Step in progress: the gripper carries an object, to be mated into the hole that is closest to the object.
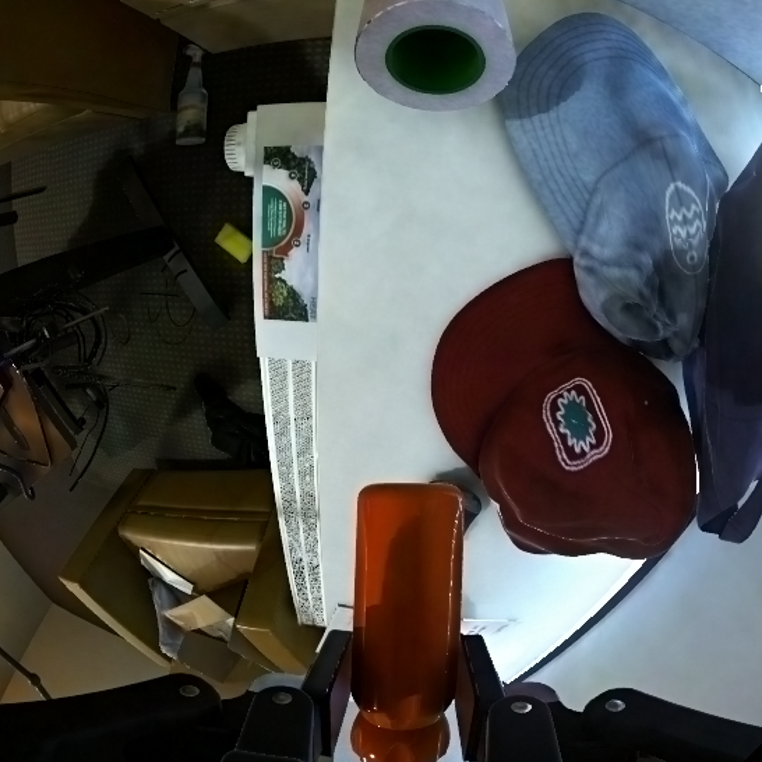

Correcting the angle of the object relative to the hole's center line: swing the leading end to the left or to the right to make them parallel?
right
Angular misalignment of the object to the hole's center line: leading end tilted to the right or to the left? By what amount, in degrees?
4 degrees left
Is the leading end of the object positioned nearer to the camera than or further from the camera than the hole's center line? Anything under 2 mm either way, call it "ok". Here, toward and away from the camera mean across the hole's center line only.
ok
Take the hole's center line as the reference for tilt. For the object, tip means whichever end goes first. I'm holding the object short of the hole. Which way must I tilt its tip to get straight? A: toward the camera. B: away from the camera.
A
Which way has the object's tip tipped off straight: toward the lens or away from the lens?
Away from the lens, by 17°.
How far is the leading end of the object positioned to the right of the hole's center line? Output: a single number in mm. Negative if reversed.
-2
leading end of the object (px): (411, 484)
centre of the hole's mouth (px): (435, 62)
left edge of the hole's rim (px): (390, 62)
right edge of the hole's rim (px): (480, 65)
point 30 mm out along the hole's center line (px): (435, 113)
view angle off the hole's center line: 39 degrees
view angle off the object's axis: 87 degrees
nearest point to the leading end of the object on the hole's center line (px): (417, 484)
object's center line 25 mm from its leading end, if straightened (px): (402, 564)
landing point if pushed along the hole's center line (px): (430, 60)
